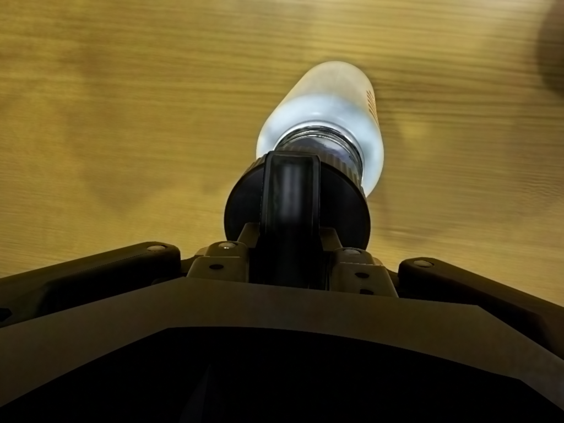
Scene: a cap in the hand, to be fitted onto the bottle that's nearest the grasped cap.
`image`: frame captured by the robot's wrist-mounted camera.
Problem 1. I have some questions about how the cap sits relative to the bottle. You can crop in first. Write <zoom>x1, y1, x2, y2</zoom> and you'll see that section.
<zoom>160, 70, 450, 360</zoom>
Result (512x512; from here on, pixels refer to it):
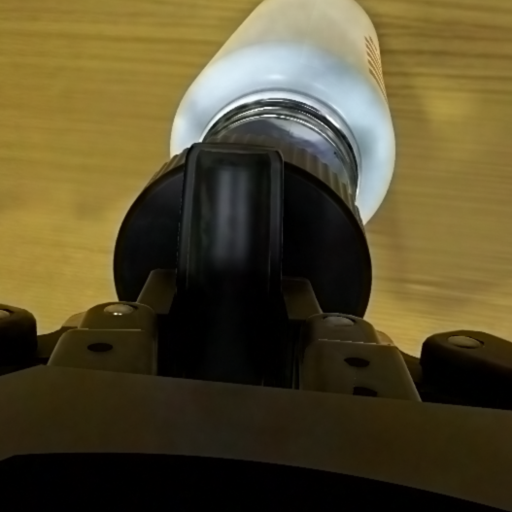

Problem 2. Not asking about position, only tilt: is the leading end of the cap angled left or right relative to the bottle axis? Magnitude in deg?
2° left

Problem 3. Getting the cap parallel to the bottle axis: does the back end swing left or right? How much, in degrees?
2° left

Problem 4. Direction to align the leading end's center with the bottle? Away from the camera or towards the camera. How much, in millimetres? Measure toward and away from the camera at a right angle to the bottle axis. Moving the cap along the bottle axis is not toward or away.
3 mm away

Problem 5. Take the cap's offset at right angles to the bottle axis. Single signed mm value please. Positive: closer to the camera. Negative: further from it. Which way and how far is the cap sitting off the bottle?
3

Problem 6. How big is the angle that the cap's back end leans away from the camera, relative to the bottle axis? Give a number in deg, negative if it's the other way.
-5

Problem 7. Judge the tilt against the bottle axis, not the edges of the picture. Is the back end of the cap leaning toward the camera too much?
Yes
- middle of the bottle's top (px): (270, 193)
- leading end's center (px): (246, 248)
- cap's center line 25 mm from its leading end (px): (238, 285)
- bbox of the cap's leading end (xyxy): [131, 133, 364, 349]
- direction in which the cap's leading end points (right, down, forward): [0.11, -0.38, 0.92]
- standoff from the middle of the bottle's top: 50 mm
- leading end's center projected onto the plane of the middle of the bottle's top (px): (265, 184)
